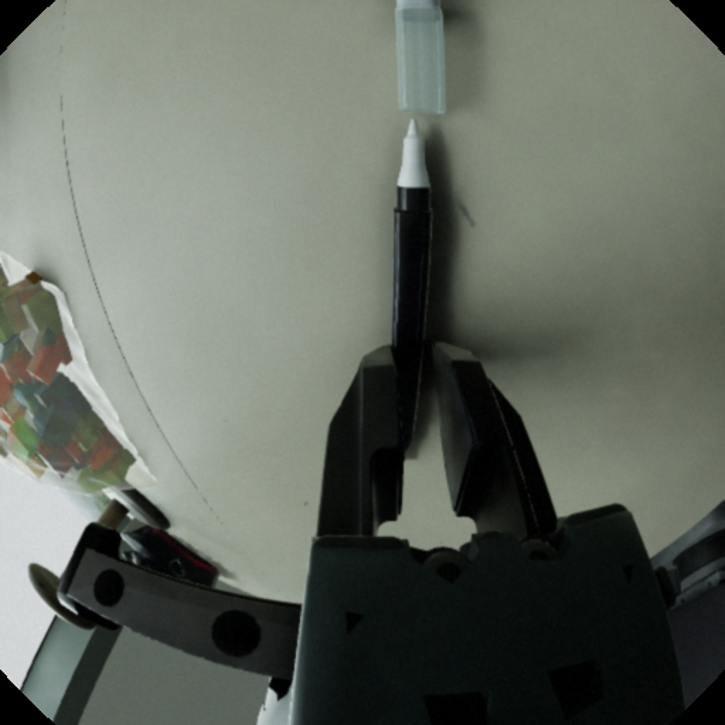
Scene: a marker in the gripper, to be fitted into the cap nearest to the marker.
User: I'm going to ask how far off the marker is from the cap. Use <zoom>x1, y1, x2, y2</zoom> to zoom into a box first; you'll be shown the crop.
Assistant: <zoom>330, 70, 490, 230</zoom>
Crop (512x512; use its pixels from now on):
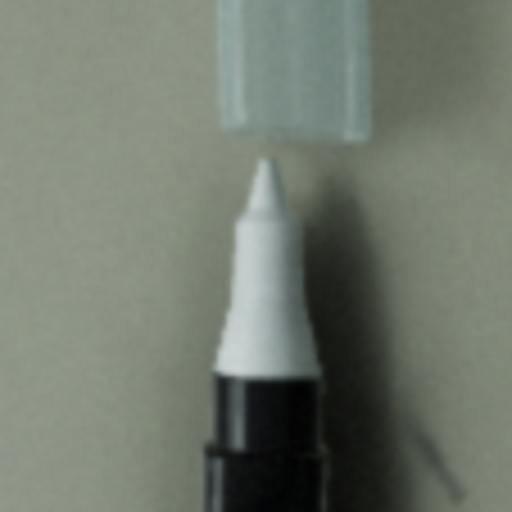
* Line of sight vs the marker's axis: 85°
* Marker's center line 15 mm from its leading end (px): (268, 343)
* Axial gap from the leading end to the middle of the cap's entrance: 2 mm
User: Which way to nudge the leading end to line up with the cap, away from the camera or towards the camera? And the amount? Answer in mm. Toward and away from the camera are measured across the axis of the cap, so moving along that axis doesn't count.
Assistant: Hard to tell from this view: somewhere between 10 mm towards and 3 mm away. I'd look again from closer, or from another side.
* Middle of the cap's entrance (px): (297, 134)
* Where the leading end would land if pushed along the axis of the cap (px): (268, 135)
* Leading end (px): (268, 156)
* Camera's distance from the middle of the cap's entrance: 8.3 cm
